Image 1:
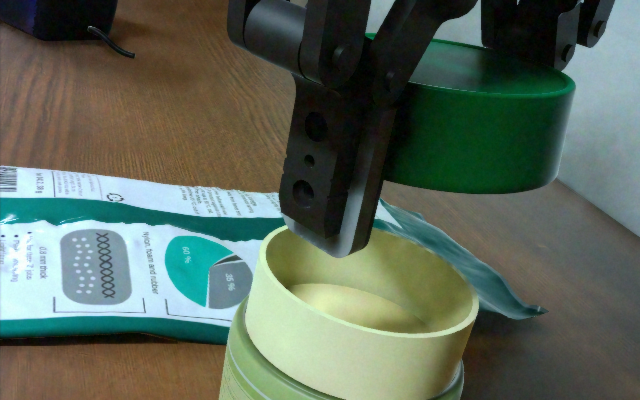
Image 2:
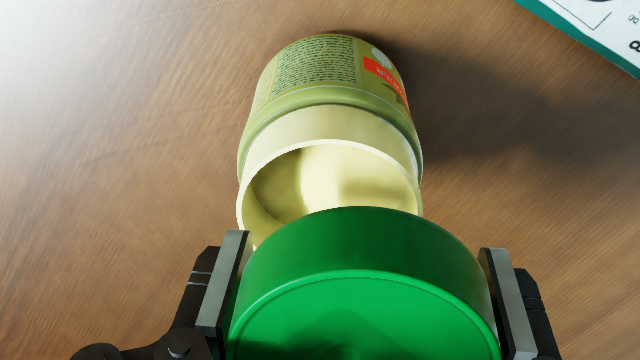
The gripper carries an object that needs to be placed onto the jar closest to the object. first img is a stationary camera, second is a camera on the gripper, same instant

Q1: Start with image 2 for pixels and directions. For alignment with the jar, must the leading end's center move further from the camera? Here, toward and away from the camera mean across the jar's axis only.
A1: no
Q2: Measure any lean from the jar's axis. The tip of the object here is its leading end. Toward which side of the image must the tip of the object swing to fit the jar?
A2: Left
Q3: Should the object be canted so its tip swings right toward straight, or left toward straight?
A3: Left
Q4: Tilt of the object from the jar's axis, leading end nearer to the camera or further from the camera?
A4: further
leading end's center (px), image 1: (425, 144)
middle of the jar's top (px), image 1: (369, 271)
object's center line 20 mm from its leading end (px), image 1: (439, 70)
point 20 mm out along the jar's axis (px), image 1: (388, 206)
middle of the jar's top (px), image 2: (329, 217)
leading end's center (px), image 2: (362, 306)
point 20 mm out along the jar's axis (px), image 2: (328, 261)
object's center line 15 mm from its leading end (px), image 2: (361, 349)
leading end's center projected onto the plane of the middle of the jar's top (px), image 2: (357, 218)
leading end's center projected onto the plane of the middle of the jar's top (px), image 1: (390, 264)
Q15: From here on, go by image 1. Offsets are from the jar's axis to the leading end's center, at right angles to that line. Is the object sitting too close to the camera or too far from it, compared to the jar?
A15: Too far
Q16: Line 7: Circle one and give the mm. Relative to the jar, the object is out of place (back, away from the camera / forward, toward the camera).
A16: Back, away from the camera, 8.0 mm
